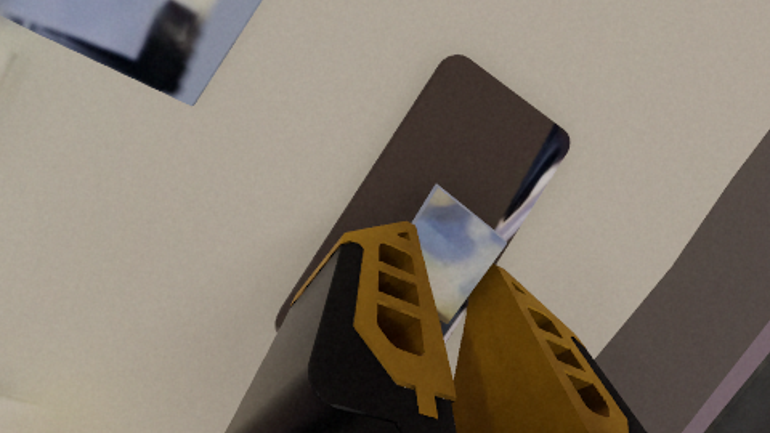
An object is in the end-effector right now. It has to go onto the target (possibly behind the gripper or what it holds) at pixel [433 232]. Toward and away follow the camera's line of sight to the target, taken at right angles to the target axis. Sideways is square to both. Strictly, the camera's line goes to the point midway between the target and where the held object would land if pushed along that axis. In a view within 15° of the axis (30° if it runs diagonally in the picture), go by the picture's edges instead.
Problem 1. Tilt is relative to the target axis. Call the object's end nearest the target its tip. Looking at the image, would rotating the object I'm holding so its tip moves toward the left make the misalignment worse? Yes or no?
No

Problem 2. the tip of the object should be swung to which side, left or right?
left

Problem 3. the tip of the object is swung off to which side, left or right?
right

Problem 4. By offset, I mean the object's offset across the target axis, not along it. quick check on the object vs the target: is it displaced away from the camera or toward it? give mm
away from the camera, 3.3 mm
